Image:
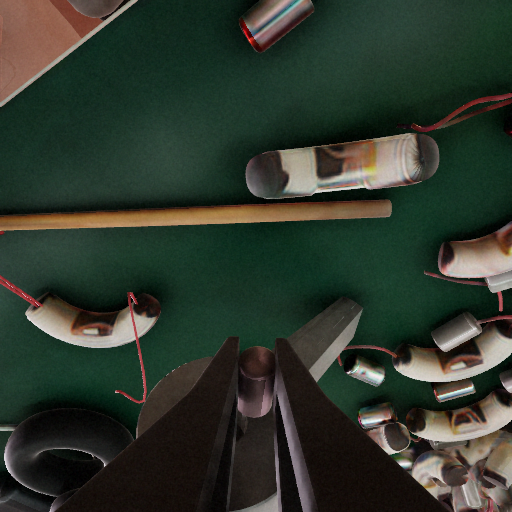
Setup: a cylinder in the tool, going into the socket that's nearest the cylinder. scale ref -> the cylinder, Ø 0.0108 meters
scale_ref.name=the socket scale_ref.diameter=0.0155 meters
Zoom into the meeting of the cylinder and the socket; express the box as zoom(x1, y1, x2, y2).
zoom(160, 310, 320, 470)
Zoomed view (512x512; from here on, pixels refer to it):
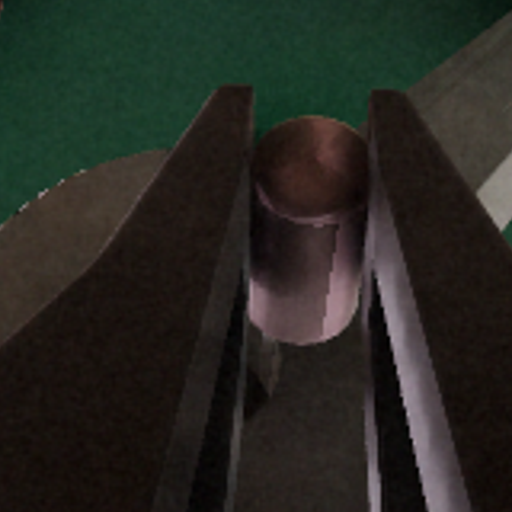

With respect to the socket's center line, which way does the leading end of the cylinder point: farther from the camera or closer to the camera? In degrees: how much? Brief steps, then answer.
If it were straight, the cylinder would be seen about 34° from end-on
It's seen about 35° from end-on
Its tail end leans 35 - 34 = 1° farther from the camera, so its leading end points closer to the camera
Answer: 1 deg closer

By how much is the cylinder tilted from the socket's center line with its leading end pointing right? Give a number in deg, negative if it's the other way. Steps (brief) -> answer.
Leading end at [298, 294]
10 mm back along its center line: [307, 225]
If it were straight, that would be at [308, 228]
The difference has a component of 0.9 px left
At about 11.37 px/mm, that's 0.9 / 11.37 = 0.1 mm
Its tail end leans asin(0.1 / 10) = 1° that way, so its leading end points right
Answer: 1

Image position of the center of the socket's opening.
[201, 357]

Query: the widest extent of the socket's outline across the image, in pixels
159

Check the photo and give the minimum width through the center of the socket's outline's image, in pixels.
146

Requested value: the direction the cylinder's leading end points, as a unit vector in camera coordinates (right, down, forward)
[-0.08, 0.81, 0.58]

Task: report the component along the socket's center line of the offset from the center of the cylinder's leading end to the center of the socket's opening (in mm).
12.7

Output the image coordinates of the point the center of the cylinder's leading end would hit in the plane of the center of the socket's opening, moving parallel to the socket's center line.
[288, 369]
